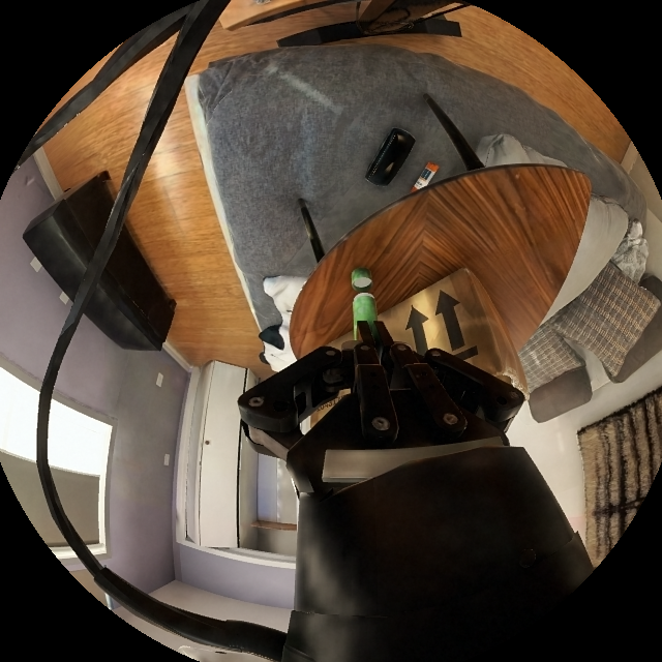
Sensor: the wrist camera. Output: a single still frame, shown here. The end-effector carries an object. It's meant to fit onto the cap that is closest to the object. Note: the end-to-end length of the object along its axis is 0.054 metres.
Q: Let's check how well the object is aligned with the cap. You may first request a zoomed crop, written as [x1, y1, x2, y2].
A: [300, 250, 410, 360]
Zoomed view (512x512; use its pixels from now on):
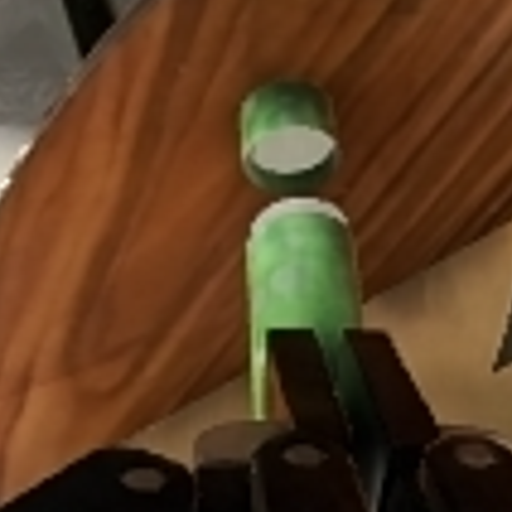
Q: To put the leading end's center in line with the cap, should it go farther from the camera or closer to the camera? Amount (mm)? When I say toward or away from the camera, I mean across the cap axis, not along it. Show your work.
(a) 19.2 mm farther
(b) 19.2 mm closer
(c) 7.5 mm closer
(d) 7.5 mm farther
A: Leading end at (298, 224), cap at (290, 143)
Gap along the axis ≈ 26.5 mm
Pushed straight on, it lands at (285, 115)
Its miss has a component of 28.1 px closer to the camera
Scale that way ≈ 3.73 px/mm
Offset = 28.1 / 3.73 = 7.5 mm
=> d
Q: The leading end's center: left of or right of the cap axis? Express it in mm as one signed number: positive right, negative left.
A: -0.2
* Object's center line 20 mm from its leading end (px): (307, 321)
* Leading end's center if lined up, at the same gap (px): (302, 251)
